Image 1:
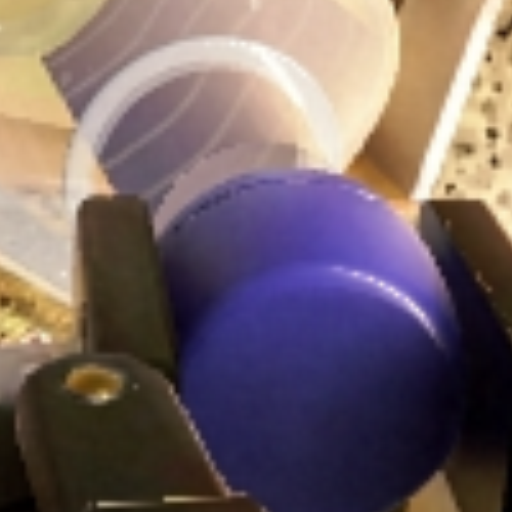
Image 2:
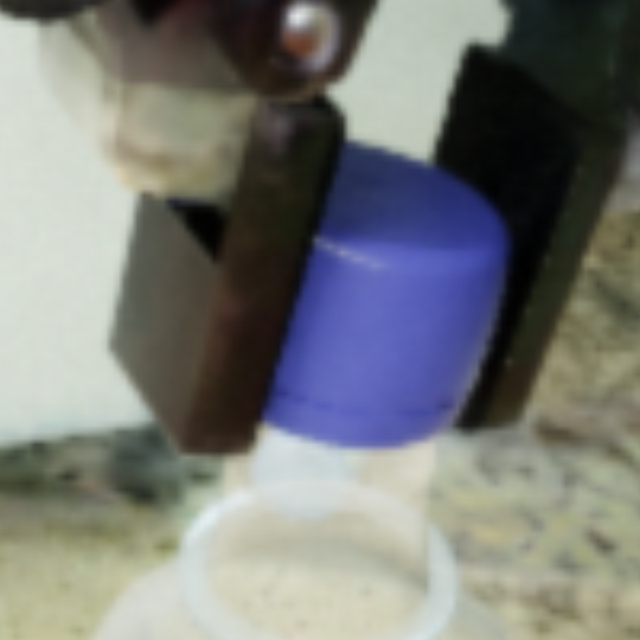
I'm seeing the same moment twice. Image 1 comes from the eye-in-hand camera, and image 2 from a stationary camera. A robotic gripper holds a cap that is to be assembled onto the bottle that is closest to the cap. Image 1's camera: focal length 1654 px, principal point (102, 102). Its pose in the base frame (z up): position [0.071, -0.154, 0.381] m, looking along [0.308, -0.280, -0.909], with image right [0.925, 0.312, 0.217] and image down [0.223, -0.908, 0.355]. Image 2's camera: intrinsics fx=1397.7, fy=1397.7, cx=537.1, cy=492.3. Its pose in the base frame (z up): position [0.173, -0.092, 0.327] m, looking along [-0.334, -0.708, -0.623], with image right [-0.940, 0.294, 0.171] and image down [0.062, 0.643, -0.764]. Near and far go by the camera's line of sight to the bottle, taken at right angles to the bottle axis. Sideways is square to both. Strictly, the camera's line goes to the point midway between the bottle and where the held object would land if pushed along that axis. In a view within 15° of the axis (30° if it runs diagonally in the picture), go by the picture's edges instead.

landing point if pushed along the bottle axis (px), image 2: (321, 438)
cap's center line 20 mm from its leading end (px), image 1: (312, 400)

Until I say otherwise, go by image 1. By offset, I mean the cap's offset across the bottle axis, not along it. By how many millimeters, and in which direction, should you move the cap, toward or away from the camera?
1.7 mm toward the camera

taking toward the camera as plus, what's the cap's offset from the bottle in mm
-1.7 mm
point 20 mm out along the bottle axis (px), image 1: (316, 333)
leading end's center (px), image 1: (281, 293)
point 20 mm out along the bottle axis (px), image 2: (348, 291)

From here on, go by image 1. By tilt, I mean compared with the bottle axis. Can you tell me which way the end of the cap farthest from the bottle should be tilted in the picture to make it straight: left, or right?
Right
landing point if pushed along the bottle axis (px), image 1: (255, 256)
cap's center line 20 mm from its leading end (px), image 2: (372, 206)
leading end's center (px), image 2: (327, 376)
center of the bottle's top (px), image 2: (332, 446)
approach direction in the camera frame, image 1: [-0.22, -0.36, 0.91]
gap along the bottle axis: 8.4 mm
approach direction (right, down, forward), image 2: [-0.17, 0.76, 0.62]
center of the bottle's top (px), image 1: (252, 242)

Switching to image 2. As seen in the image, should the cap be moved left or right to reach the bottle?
Right
